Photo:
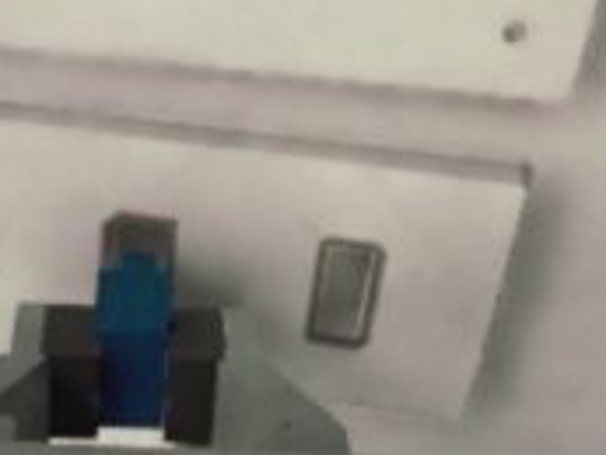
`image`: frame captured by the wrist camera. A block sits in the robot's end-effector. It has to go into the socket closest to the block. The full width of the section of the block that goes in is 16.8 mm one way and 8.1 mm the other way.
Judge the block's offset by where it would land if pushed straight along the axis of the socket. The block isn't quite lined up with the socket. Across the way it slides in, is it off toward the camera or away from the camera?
away
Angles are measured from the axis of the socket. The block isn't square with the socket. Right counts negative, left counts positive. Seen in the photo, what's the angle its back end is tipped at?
-10°
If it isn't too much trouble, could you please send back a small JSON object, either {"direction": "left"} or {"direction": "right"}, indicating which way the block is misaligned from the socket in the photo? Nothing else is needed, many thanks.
{"direction": "right"}
